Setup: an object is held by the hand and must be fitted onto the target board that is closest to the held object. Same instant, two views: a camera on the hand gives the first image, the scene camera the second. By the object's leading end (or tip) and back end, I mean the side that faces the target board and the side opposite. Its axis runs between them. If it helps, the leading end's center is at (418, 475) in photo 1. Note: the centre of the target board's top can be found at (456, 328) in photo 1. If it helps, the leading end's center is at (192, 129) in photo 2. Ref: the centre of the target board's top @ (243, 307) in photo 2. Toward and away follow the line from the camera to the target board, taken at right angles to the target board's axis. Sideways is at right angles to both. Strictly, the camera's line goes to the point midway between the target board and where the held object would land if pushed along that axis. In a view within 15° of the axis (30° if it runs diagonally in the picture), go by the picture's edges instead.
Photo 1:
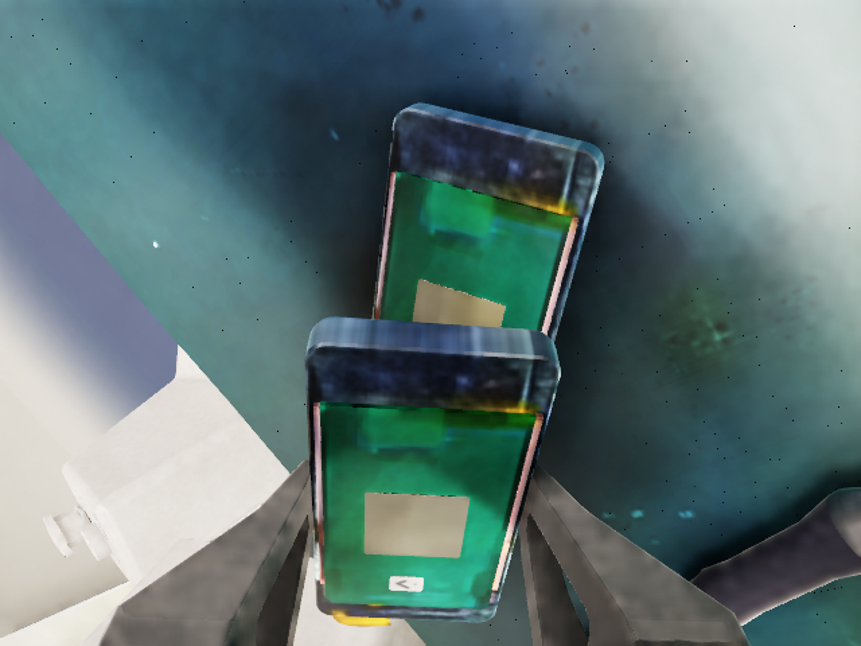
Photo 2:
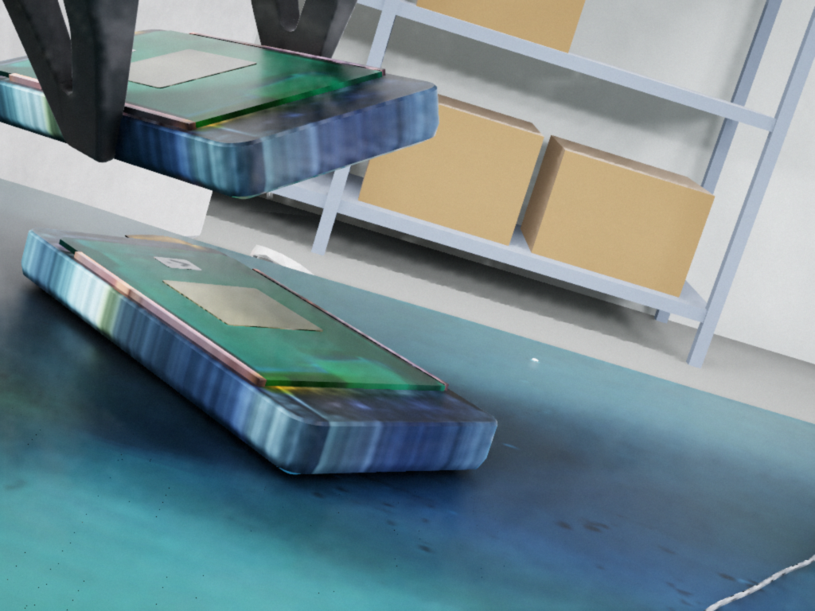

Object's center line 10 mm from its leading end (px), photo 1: (417, 505)
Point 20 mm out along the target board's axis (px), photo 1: (432, 362)
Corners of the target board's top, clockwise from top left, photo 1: (390, 169), (579, 218), (513, 463), (365, 410)
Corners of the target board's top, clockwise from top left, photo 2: (48, 234), (231, 253), (452, 385), (260, 379)
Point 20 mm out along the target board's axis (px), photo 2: (268, 221)
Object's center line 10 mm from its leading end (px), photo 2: (187, 86)
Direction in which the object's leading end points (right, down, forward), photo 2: [0.06, 0.92, 0.39]
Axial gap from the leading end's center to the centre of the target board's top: 0.0318 m
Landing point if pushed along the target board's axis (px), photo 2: (157, 260)
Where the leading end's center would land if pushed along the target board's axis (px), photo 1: (456, 410)
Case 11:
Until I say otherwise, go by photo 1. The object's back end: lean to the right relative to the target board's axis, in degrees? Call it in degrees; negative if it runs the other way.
22.7
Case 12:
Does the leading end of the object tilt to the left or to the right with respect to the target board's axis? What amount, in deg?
Left, 22.7°
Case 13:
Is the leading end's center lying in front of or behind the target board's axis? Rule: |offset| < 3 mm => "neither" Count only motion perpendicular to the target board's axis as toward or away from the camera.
Behind
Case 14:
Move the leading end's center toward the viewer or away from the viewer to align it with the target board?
Toward
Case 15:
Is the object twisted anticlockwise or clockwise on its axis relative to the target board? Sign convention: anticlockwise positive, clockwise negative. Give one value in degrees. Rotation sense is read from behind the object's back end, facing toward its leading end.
1.6
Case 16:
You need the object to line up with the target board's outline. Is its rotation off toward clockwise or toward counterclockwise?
It's off toward counterclockwise.
